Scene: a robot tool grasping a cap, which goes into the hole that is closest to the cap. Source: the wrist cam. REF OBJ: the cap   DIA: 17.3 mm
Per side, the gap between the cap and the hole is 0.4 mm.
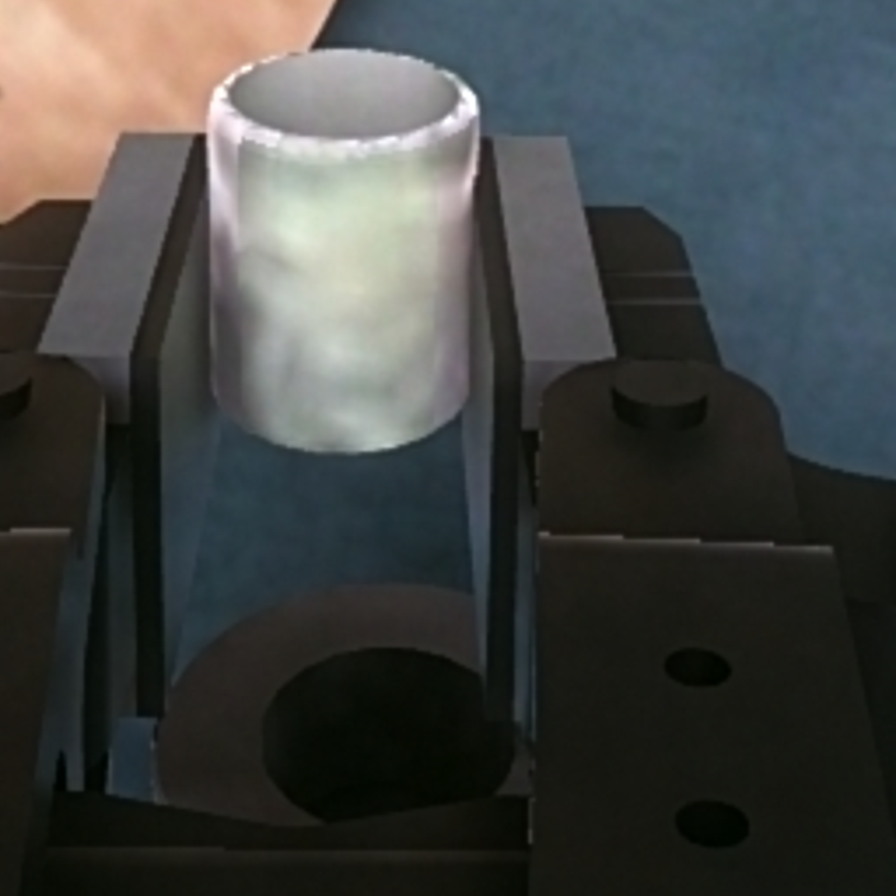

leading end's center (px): (340, 391)
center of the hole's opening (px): (388, 735)
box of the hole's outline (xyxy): [259, 647, 516, 833]
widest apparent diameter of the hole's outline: 257 px
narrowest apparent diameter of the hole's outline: 186 px
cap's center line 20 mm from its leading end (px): (344, 115)
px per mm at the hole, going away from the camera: 10.2
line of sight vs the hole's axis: 47°
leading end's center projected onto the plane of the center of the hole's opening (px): (340, 713)

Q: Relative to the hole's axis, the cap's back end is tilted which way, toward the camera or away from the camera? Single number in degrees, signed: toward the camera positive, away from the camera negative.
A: -6

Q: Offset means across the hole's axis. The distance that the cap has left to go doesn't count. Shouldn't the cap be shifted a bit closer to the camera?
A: Yes
